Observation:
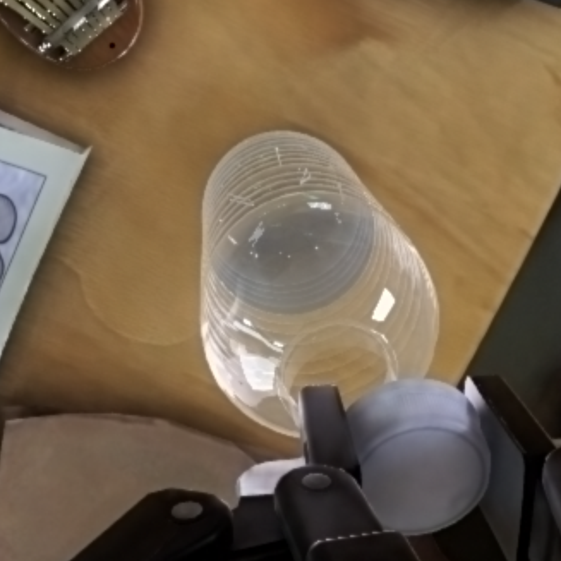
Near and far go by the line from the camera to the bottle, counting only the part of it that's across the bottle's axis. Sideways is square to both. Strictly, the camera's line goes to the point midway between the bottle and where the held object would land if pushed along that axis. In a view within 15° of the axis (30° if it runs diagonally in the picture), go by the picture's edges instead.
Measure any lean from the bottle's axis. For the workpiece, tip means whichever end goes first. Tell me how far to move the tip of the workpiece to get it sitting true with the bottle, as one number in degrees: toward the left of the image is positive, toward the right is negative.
3.8°

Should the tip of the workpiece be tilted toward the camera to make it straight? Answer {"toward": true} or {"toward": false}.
{"toward": false}

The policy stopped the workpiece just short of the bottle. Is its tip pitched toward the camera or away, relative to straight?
Its tip is pitched toward the camera.

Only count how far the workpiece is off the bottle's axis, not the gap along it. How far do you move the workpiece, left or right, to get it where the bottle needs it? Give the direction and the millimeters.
8 mm left

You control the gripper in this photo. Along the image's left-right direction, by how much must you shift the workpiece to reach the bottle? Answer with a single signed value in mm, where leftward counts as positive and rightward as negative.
+8 mm

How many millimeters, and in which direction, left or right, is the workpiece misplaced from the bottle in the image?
8 mm, right
